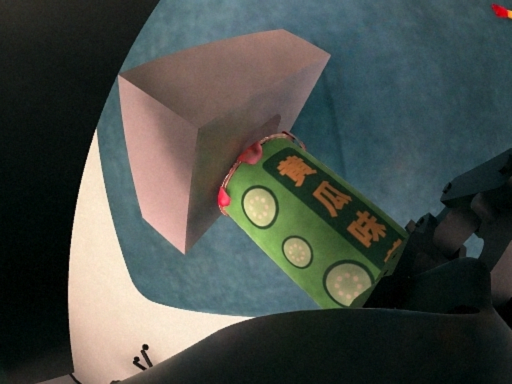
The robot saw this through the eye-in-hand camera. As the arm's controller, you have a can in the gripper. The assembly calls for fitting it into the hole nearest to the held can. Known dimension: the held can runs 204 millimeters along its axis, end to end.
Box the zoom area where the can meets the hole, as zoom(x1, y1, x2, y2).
zoom(100, 30, 410, 340)
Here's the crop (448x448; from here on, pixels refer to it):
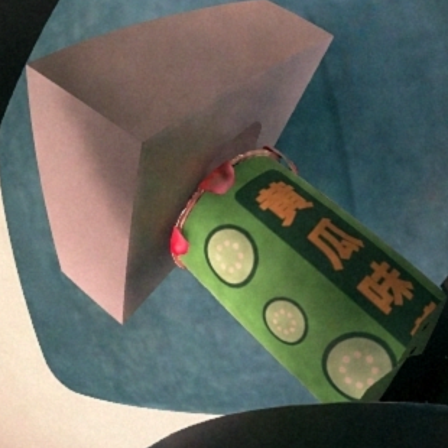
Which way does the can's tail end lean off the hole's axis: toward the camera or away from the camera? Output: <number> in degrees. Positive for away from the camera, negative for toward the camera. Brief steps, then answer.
If it were straight, the can would be seen about 83° from end-on
It's seen about 62° from end-on
Its tail end leans 83 - 62 = 21° toward the camera, so its leading end points away from the camera
Answer: -21
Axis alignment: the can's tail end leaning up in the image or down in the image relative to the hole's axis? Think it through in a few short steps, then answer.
Leading end at (231,211)
50 mm back along its center line: (312,282)
If it were straight, that would be at (317,274)
The difference has a component of 7.6 px down in the image
At about 2.29 px/mm, that's 7.6 / 2.29 = 3.3 mm
Its tail end leans asin(3.3 / 50) = 4° that way, so its leading end points up in the image
Answer: down
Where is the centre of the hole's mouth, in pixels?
(218,184)
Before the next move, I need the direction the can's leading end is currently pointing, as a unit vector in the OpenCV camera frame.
[-0.66, -0.61, 0.43]
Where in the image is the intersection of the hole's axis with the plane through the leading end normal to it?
(240,200)
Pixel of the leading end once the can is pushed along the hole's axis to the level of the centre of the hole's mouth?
(208,195)
